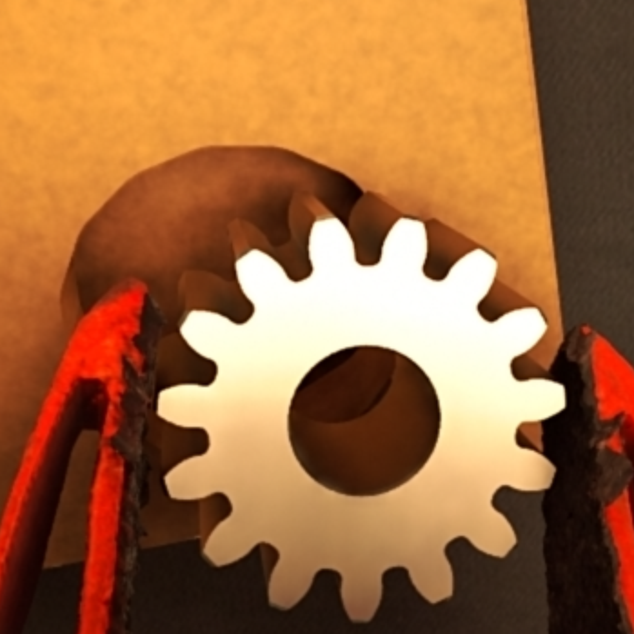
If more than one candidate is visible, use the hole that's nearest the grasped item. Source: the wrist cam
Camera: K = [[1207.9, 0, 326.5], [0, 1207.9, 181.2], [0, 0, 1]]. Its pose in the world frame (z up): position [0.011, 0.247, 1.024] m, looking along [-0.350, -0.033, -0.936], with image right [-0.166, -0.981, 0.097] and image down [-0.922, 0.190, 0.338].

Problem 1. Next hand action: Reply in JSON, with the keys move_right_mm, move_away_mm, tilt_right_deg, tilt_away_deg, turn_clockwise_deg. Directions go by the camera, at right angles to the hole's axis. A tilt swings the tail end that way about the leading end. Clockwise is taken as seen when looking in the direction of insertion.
{"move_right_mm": -10.7, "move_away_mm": -4.7, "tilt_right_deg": -3, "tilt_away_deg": 14, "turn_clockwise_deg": 0}
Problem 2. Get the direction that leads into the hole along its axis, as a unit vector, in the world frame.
[0.00, 0.00, -1.00]
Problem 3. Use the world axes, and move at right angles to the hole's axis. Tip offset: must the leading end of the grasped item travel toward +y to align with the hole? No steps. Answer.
Yes
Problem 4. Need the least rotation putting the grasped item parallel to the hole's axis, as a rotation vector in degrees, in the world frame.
[-4, -14, 0]
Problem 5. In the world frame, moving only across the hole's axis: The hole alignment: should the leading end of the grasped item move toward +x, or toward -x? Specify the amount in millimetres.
5.2 mm +x
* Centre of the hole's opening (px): (239,311)
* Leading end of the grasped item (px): (333,361)
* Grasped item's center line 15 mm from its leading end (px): (350,394)
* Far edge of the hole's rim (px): (262,461)
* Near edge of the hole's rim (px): (213,145)
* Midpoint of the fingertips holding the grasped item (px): (350,342)
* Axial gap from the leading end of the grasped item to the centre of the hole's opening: 8.1 mm
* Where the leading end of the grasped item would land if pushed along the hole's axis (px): (327,331)
